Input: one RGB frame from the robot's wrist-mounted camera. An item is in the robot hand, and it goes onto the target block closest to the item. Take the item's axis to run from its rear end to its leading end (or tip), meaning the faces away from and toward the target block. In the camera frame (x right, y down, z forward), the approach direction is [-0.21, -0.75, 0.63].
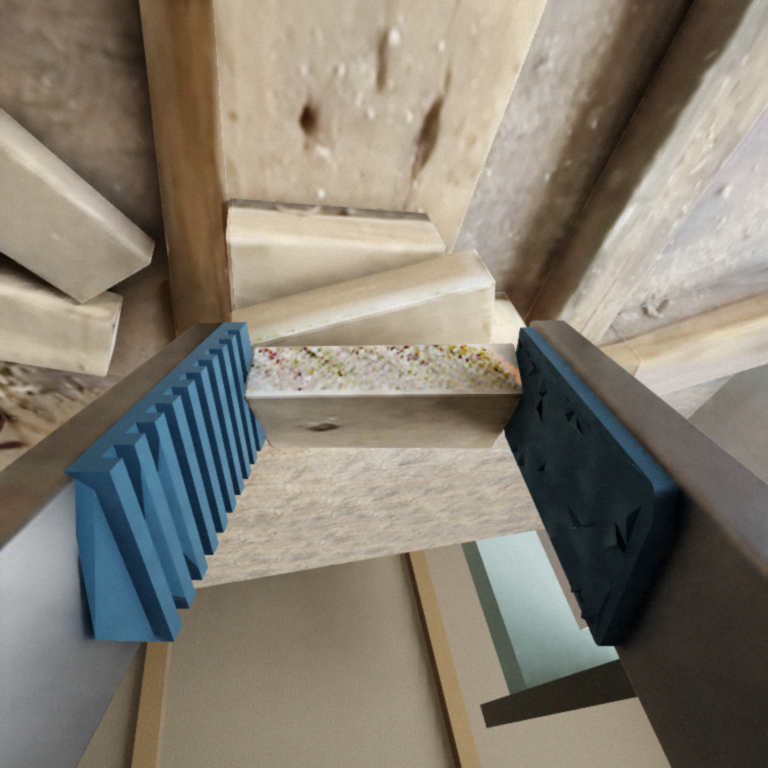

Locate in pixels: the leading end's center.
(380, 377)

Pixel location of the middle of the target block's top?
(373, 354)

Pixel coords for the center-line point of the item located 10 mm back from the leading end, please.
(379, 423)

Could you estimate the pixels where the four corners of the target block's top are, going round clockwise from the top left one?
(229, 351), (497, 276), (493, 356), (274, 417)

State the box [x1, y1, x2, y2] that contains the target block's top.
[229, 276, 497, 417]

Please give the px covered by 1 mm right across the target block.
4.7

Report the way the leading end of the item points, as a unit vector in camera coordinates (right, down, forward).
[0.02, -0.86, 0.50]

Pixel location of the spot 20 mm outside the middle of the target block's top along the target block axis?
(394, 431)

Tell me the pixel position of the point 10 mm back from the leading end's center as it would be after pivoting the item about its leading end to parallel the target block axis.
(391, 417)

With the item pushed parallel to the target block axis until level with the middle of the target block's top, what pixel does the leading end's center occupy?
(373, 351)

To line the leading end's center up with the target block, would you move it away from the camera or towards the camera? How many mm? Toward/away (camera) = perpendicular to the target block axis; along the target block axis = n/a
1 mm away

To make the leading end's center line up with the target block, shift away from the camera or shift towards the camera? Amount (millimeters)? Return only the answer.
1 mm away

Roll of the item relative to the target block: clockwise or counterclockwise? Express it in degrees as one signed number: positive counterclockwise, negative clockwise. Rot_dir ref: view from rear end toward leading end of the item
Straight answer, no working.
-7

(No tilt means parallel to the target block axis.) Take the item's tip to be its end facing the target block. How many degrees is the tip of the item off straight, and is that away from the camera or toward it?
8°, toward the camera

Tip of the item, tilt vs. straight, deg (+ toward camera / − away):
8°

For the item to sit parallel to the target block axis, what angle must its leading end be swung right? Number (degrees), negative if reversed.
-14

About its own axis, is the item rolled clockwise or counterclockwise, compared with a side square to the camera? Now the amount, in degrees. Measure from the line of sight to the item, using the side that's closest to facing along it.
3° counterclockwise

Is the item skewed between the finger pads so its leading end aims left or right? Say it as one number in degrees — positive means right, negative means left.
1

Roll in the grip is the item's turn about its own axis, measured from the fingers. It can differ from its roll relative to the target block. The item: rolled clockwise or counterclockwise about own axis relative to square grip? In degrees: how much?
1° counterclockwise
